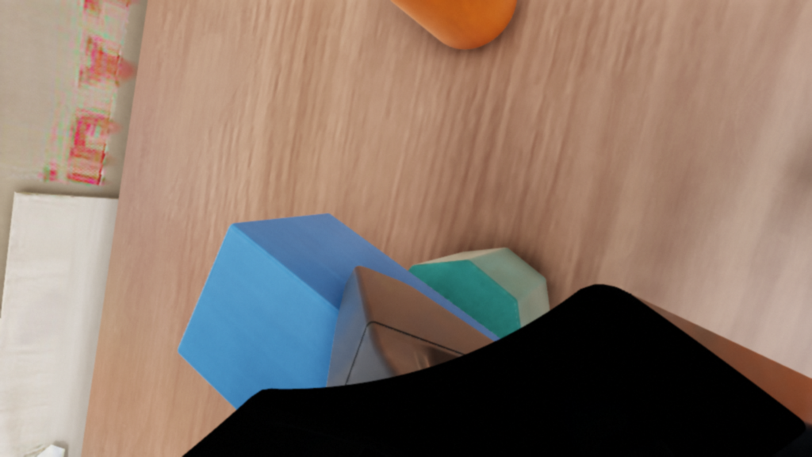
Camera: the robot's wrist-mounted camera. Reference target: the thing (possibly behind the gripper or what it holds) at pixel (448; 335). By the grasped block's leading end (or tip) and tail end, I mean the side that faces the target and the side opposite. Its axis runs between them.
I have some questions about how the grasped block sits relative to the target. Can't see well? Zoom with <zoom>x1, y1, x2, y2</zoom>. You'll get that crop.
<zoom>270, 7, 720, 457</zoom>
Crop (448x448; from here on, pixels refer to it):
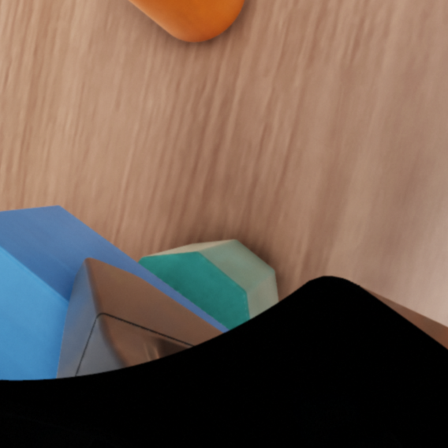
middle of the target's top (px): [177, 326]
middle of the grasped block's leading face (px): [136, 338]
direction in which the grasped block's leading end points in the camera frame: [0.44, -0.09, 0.89]
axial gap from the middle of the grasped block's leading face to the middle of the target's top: 21.1 mm
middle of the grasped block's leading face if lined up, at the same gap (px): [143, 349]
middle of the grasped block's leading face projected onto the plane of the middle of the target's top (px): [171, 317]
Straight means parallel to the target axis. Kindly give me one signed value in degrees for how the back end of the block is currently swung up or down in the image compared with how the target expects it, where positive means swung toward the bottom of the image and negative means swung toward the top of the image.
+2.7°
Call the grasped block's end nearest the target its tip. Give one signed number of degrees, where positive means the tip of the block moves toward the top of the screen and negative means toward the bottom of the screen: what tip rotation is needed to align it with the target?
-2.7
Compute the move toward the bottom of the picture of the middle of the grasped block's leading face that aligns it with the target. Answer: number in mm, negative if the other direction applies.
+2.1
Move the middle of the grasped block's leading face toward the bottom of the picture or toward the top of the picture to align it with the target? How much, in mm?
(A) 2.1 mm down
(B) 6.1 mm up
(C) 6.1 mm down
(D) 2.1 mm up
A
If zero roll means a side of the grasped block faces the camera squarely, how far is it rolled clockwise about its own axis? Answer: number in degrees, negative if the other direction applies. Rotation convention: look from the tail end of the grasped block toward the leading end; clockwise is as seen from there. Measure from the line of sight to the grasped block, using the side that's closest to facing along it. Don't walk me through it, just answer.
-23.5
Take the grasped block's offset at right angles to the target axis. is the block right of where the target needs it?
no
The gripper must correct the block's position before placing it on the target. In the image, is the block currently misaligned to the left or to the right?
To the left
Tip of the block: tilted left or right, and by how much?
Right by 2.7°
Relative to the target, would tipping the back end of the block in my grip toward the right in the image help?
Yes
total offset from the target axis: 2.7 mm
